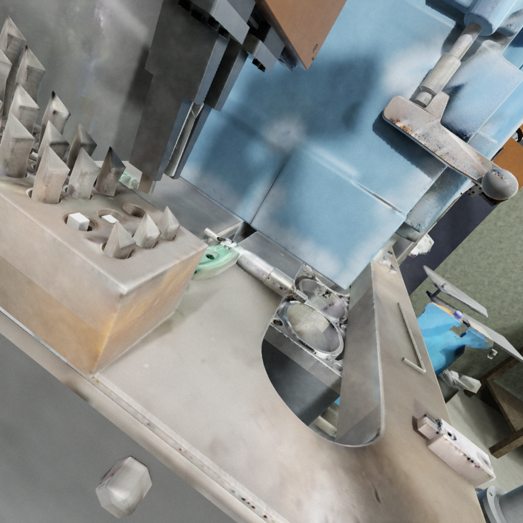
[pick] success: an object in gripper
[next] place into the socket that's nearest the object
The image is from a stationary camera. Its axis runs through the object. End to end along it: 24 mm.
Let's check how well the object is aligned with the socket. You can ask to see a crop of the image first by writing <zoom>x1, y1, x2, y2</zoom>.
<zoom>80, 150, 180, 250</zoom>
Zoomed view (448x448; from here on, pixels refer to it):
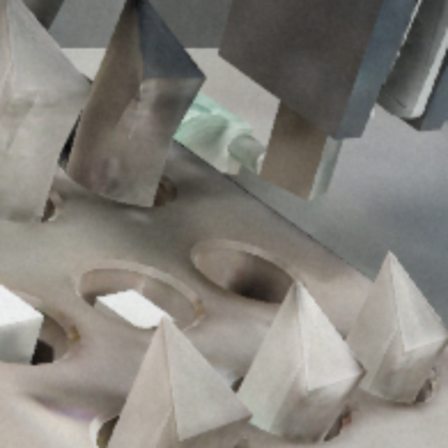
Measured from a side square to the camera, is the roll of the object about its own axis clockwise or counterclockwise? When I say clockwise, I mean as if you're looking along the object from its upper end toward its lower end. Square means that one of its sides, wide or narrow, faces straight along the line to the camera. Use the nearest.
Clockwise
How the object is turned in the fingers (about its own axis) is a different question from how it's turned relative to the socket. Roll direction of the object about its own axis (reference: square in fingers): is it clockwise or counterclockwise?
Counterclockwise
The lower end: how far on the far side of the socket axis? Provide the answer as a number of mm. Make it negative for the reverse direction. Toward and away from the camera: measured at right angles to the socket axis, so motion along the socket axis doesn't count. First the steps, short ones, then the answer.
Lower end at x=295, y=183, socket at x=250, y=271
Gap along the axis ≈ 12.0 mm
Pushed straight in, it lands at x=263, y=270
Its miss has a component of 4.9 px away from the camera
Scale that way ≈ 3.82 px/mm
Offset = 4.9 / 3.82 = 1.3 mm
=> 1.3
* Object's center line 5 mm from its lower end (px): x=307, y=144
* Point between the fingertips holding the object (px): x=337, y=86
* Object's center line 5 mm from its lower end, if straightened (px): x=309, y=145
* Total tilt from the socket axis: 4°
